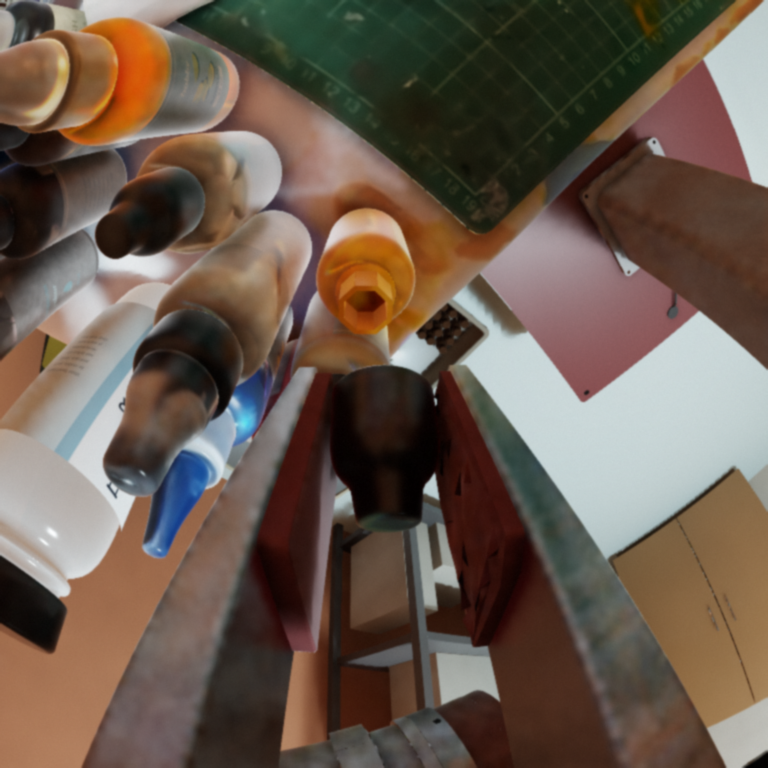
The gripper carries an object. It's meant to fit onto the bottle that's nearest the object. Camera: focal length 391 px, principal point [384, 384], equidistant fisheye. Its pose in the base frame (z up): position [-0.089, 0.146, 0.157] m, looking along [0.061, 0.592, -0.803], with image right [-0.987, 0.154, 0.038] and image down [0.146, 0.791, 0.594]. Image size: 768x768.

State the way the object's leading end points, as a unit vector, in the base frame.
[-0.05, -0.26, -0.96]
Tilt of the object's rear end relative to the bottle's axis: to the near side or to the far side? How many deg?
Far side, 15 deg
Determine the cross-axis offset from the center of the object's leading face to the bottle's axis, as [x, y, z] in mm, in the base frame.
[3.0, -1.9, 0.0]
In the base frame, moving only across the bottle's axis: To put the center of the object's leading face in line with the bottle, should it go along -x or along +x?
+x
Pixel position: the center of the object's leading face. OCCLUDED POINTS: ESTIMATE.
[382, 397]
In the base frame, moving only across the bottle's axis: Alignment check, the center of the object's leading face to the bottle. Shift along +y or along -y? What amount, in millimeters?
-y, 2 mm
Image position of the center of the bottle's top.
[365, 310]
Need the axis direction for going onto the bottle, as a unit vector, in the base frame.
[0.00, 0.00, -1.00]
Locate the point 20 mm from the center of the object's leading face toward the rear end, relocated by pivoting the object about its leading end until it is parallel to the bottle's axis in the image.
[387, 479]
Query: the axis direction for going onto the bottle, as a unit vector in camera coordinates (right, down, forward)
[-0.04, -0.59, 0.80]
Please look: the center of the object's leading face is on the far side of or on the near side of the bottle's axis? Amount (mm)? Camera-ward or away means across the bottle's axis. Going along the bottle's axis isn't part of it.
Far side, 1 mm
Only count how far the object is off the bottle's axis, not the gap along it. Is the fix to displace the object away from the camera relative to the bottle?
No
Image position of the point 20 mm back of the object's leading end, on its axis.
[386, 496]
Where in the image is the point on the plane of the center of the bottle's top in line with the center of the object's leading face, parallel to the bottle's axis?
[377, 315]
